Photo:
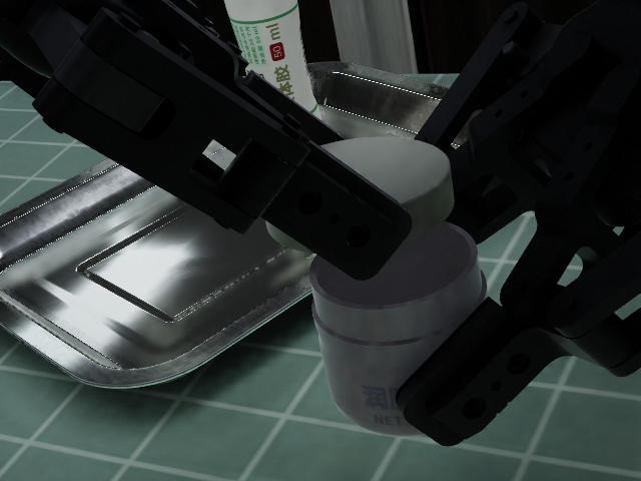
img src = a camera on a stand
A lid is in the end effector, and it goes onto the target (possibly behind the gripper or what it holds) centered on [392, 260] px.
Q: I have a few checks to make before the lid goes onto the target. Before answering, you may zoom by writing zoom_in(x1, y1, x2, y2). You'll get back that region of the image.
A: zoom_in(200, 20, 530, 350)
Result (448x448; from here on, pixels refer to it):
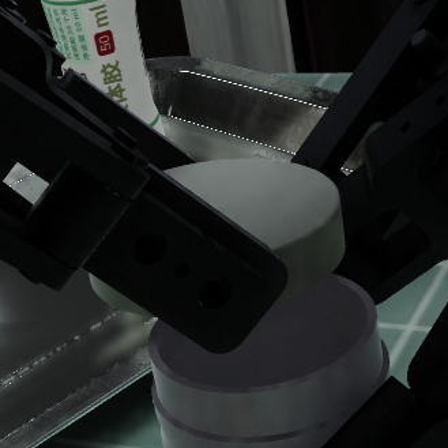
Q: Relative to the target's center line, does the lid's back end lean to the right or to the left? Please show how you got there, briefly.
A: Lower end at x=216, y=259
10 mm back along its center line: x=210, y=215
If it were straight, that would be at x=208, y=217
The difference has a component of 2.2 px to the right
At about 4.94 px/mm, that's 2.2 / 4.94 = 0.4 mm
Its back end leans asin(0.4 / 10) = 2° that way, so its lower end points to the left
So: right
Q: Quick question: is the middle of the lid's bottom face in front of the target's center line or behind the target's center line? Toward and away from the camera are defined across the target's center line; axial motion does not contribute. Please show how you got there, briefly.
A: Lower end at x=216, y=259, target at x=260, y=326
Gap along the axis ≈ 4.3 mm
Pushed straight on, it lands at x=220, y=277
Its miss has a component of 55.7 px away from the viewer
Scale that way ≈ 2.54 px/mm
Offset = 55.7 / 2.54 = 21.9 mm
So: behind
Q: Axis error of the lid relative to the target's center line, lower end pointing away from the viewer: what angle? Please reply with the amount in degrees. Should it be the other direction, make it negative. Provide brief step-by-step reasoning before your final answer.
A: If it were straight, the lid would be seen about 61° from end-on
It's seen about 65° from end-on
Its back end leans 65 - 61 = 4° away from the viewer, so its lower end points toward the viewer
So: -4
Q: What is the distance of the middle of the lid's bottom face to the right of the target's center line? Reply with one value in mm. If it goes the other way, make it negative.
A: -6.1
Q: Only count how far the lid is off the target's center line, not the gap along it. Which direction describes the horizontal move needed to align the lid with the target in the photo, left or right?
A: Right
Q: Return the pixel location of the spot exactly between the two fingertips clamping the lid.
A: x=196, y=244
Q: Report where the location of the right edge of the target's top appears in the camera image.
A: x=376, y=304
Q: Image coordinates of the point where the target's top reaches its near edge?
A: x=274, y=390
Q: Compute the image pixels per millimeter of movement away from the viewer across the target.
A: 2.7
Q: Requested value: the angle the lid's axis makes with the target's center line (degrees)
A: 5°
